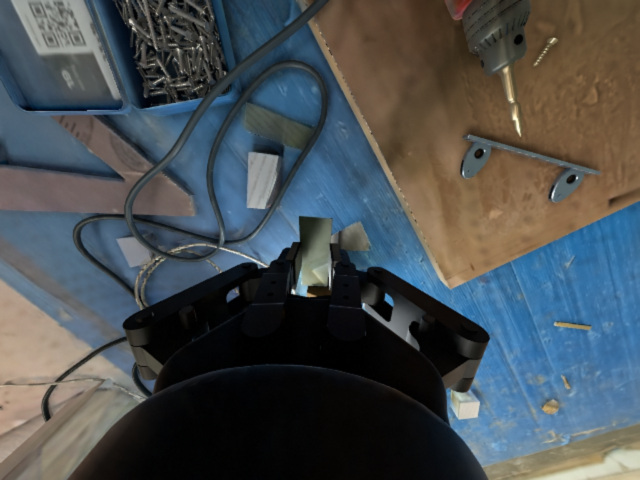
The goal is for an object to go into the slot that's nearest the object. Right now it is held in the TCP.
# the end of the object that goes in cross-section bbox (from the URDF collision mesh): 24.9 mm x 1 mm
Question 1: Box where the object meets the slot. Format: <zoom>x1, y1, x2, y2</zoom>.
<zoom>250, 190, 370, 310</zoom>
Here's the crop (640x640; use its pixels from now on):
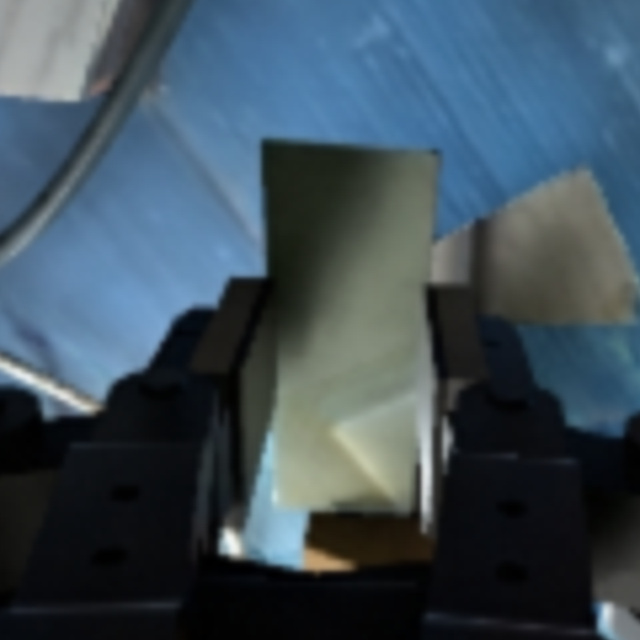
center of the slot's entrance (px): (406, 515)
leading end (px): (343, 512)
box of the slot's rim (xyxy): [334, 509, 479, 521]
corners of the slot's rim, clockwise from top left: (335, 509), (478, 515), (479, 521), (334, 515)
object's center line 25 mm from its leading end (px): (345, 399)
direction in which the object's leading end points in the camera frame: [-0.03, 0.85, 0.52]
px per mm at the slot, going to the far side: 3.1
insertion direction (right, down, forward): [-0.02, 0.94, 0.33]
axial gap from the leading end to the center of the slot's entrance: 2 mm
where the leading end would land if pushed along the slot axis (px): (342, 523)
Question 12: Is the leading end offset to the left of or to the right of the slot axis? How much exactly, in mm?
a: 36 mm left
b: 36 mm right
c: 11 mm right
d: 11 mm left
d
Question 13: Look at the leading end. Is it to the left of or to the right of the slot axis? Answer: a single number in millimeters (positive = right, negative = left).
-11
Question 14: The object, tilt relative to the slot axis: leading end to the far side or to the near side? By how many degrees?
12° to the far side
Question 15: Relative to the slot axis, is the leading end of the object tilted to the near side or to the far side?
far side
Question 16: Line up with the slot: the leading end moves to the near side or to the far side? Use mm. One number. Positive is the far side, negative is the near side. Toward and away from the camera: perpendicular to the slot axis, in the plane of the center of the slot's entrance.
3
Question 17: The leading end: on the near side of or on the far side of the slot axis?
near side
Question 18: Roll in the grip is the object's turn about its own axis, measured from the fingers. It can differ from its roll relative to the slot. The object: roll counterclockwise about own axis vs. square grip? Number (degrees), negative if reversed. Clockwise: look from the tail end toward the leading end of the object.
-2
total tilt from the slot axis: 12°
